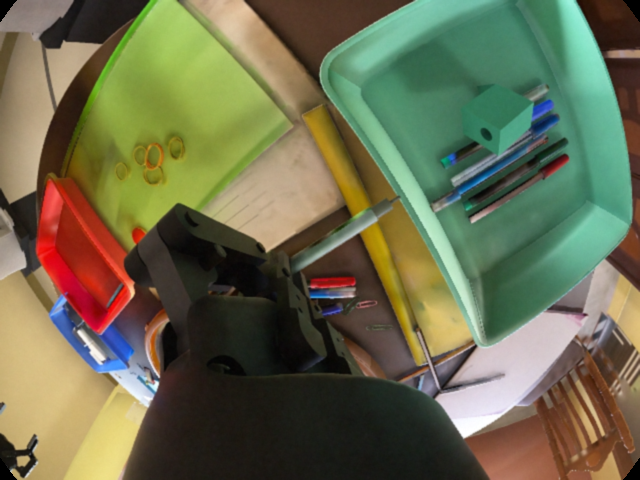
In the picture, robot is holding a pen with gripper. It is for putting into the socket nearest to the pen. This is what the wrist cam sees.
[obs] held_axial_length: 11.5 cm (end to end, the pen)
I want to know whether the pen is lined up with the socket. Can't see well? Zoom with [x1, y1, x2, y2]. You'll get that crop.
[320, 60, 550, 290]
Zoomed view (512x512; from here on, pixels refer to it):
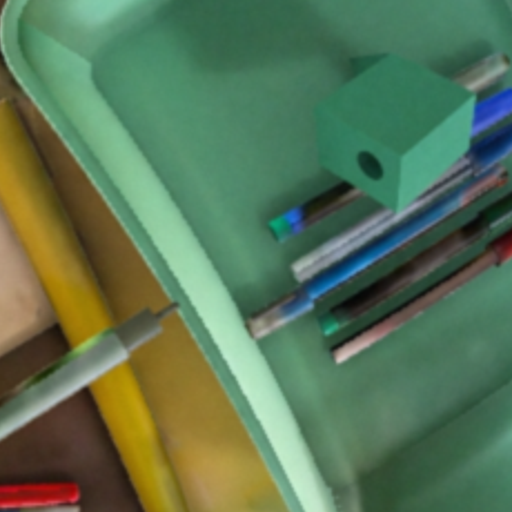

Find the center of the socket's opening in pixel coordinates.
[370, 165]

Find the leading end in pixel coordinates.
[179, 303]

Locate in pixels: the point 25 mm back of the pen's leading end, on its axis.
[99, 355]

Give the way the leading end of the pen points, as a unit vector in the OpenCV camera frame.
[0.82, -0.53, -0.23]

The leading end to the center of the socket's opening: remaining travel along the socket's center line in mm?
79 mm

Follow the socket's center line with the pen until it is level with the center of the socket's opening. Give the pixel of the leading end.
[369, 153]

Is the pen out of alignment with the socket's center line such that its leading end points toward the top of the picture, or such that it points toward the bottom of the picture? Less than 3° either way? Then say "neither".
Down

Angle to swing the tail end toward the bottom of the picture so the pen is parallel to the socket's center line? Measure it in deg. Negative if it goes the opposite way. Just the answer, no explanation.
5

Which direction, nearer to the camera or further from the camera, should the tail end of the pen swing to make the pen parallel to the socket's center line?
Nearer

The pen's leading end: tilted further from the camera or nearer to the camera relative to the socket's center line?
Nearer

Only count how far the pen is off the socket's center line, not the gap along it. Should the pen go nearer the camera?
No

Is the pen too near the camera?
Yes

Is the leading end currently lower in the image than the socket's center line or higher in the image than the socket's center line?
Higher

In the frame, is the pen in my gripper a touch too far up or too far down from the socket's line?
up
